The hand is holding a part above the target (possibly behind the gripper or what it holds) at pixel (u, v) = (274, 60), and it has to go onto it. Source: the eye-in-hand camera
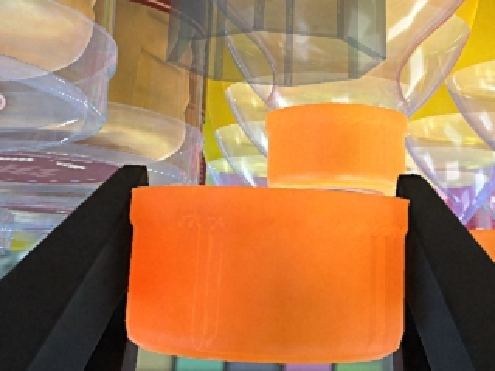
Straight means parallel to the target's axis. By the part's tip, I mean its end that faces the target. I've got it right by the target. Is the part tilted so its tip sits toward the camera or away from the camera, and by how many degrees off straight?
Tip toward the camera, 4°
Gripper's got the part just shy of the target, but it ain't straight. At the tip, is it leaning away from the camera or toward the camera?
Toward
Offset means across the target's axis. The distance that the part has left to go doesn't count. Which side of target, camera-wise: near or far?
Far.
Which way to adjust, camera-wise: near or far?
Near.
